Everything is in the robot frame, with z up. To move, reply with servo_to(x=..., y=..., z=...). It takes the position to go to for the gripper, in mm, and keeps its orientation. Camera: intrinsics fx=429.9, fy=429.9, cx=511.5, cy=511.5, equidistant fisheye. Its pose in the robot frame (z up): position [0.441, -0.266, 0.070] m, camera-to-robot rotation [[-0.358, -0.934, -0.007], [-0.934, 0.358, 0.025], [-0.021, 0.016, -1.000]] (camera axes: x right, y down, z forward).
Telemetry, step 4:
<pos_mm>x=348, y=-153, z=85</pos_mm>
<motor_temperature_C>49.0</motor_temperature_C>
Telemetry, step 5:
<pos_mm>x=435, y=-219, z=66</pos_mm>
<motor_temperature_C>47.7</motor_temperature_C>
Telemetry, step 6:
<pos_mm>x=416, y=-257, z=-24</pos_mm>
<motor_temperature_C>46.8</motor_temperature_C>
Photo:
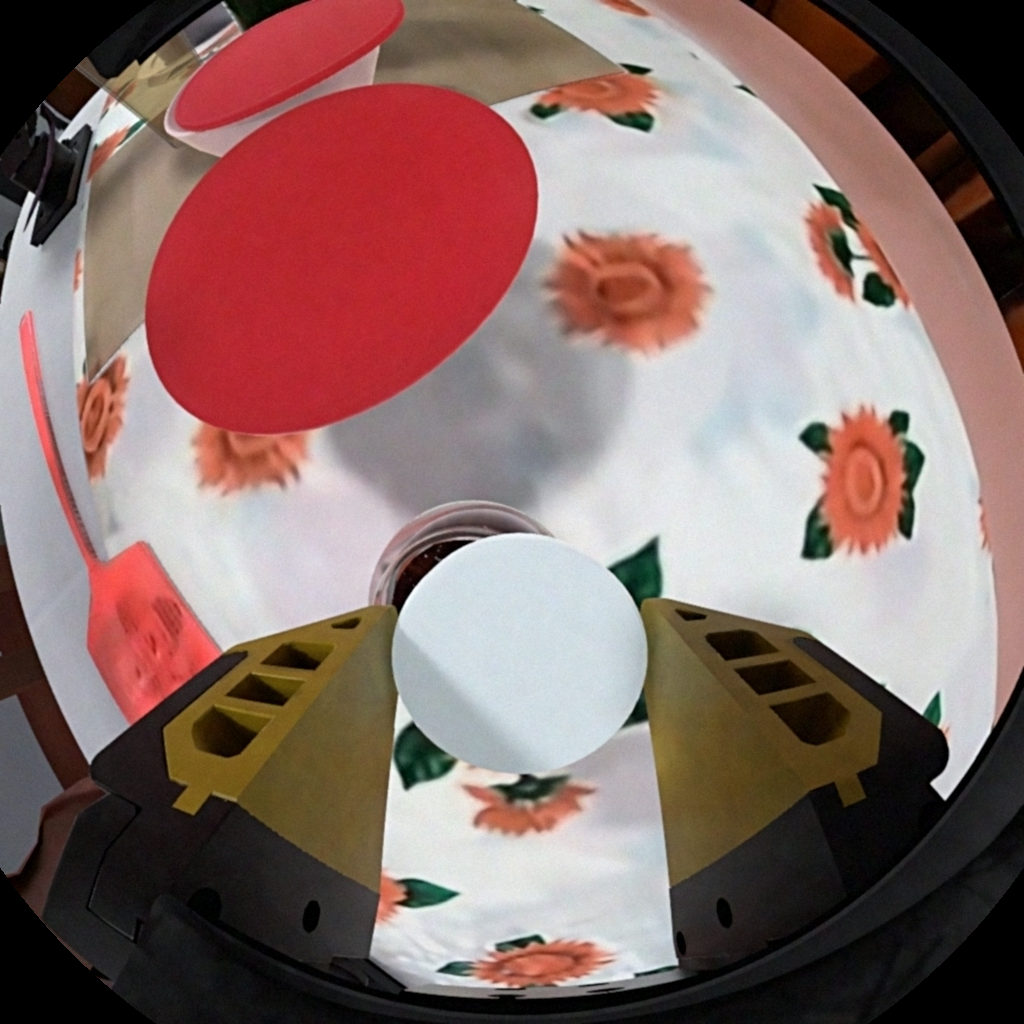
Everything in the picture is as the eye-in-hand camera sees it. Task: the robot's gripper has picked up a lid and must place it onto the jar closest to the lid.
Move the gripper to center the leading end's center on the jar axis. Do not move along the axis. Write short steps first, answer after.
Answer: Now at x=416, y=-257, z=-24
Move by x=8, y=12, z=0
x: 416 + 8 = 424
y: -257 + 12 = -245
z: -24 + 0 = -24
=> servo_to(x=424, y=-245, z=-24)

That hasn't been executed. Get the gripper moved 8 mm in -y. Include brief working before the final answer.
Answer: Now at x=416, y=-257, z=-24
Move by x=0, y=-8, z=0
x: 416 + 0 = 416
y: -257 - 8 = -265
z: -24 + 0 = -24
=> servo_to(x=416, y=-265, z=-24)
